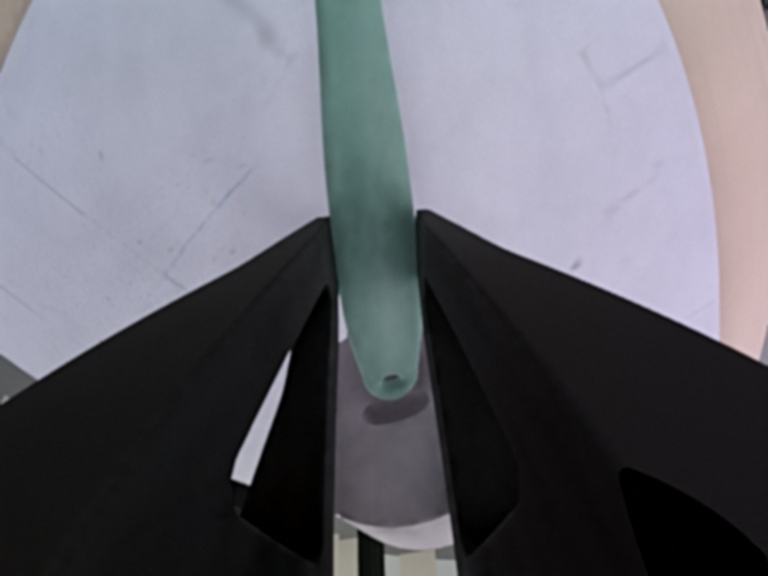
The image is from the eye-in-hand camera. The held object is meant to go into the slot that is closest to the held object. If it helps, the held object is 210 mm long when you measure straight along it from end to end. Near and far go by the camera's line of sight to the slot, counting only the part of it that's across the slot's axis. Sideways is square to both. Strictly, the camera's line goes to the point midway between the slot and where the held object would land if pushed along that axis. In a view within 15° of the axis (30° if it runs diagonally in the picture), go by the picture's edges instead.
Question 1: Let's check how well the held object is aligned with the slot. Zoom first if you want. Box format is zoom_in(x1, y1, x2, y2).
zoom_in(190, 150, 520, 480)
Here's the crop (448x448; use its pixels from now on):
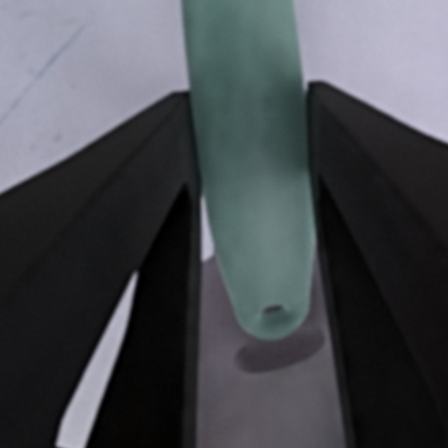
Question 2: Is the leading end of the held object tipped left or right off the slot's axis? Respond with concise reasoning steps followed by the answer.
Leading end at (275, 335)
50 mm back along its center line: (250, 111)
If it were straight, that would be at (187, 155)
The difference has a component of 78.5 px right
At about 6.8 px/mm, that's 78.5 / 6.8 = 11.5 mm
Its back end leans asin(11.5 / 50) = 13° that way, so its leading end points left
So: left
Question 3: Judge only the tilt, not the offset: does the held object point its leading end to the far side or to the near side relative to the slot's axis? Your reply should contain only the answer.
near side
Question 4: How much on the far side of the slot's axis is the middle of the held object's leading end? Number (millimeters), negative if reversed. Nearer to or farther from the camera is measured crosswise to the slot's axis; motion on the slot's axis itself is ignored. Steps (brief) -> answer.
Leading end at (275, 335), slot at (279, 349)
Gap along the axis ≈ 2.3 mm
Pushed straight in, it lands at (278, 341)
Its miss has a component of 8.2 px to the far side
Scale that way ≈ 3.98 px/mm
Offset = 8.2 / 3.98 = 2.1 mm
So: 2.1
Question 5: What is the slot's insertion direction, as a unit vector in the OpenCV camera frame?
[0.26, 0.71, 0.66]
